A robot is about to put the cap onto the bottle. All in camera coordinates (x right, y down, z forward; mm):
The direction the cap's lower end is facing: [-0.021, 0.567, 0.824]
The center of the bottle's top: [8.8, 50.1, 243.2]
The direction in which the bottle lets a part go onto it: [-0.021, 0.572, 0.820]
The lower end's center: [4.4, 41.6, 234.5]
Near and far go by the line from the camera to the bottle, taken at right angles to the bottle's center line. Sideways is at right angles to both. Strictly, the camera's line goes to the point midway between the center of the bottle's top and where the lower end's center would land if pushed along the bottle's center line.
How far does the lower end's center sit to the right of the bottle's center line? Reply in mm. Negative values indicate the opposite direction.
-4.9

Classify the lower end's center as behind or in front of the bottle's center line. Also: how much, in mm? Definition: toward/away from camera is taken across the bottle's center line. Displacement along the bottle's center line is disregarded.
behind, 1.5 mm

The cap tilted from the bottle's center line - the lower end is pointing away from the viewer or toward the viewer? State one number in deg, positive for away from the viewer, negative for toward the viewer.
0
